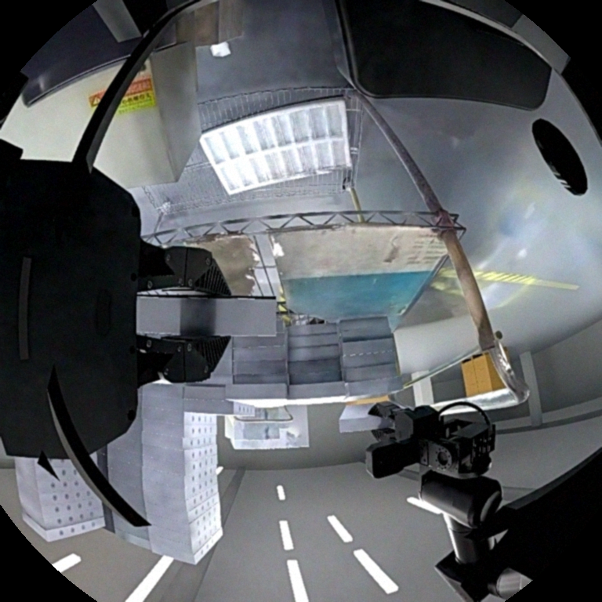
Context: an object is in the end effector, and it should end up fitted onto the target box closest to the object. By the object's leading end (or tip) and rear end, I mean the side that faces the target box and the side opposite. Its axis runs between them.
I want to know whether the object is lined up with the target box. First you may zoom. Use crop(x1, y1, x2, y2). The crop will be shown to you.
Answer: crop(310, 330, 440, 460)
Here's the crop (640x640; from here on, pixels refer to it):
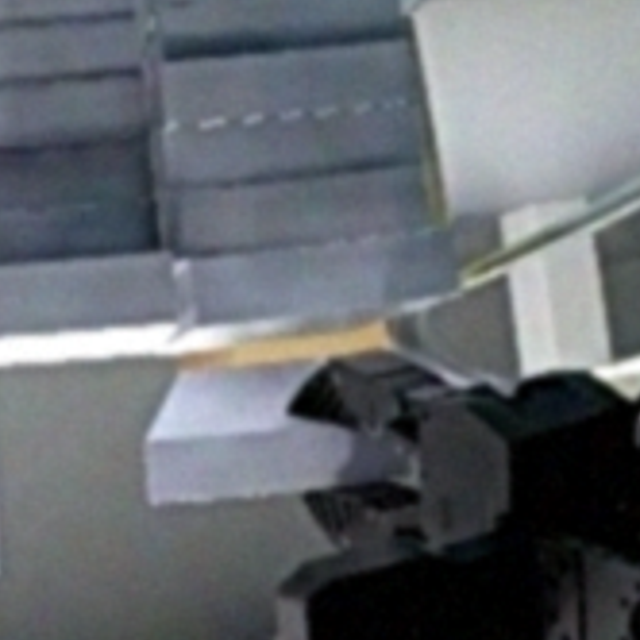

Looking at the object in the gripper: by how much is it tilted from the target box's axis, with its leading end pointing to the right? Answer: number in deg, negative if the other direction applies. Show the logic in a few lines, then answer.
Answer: Leading end at [277, 390]
20 mm back along its center line: [280, 428]
If it were straight, that would be at [280, 428]
The difference has a component of 0.7 px to the left
At about 2.01 px/mm, that's 0.7 / 2.01 = 0.3 mm
Its rear end leans asin(0.3 / 20) = 1° that way, so its leading end points to the right
So: 1

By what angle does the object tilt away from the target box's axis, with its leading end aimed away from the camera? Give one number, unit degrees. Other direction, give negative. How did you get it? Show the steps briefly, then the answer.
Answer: If it were straight, the object would be seen about 89° from end-on
It's seen about 100° from end-on
Its rear end leans 100 - 89 = 11° further from the camera, so its leading end points nearer to the camera
So: -11

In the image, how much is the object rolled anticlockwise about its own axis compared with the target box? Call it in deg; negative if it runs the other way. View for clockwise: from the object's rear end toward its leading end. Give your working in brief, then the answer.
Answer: Across its leading end, its midline runs from [165, 400] to [389, 376]
Matched to the target box, that would run from [165, 404] to [385, 373]
So it's rolled about 12° anticlockwise
So: 12
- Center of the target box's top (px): [288, 331]
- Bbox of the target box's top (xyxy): [153, 293, 462, 355]
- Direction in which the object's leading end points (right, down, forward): [-0.08, -0.96, 0.27]
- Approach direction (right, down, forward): [-0.05, -0.89, 0.45]
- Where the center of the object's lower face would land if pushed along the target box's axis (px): [272, 336]
